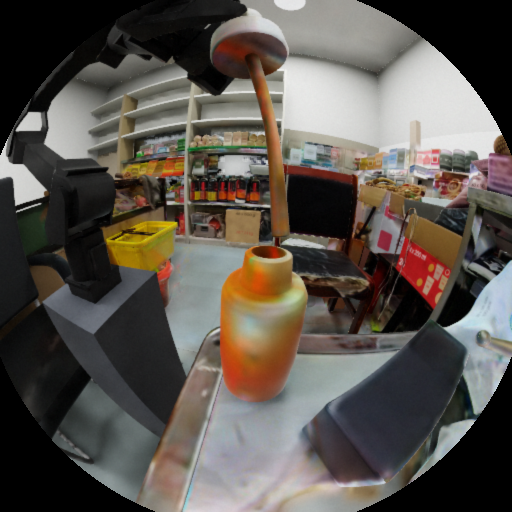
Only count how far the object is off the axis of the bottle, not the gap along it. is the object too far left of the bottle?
no
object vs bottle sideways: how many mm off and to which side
4.3 mm, right
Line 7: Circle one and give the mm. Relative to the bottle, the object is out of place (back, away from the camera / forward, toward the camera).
Forward, toward the camera, 7.2 mm
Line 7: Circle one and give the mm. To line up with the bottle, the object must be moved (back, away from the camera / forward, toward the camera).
Back, away from the camera, 7.2 mm
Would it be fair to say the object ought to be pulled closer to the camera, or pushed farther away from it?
pushed
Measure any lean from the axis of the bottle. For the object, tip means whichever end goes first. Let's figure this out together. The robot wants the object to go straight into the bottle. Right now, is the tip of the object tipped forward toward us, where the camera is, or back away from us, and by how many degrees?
Forward toward us, 11 degrees.
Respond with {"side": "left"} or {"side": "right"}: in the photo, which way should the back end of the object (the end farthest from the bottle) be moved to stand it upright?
{"side": "right"}
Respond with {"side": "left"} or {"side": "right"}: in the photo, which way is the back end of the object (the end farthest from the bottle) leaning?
{"side": "left"}
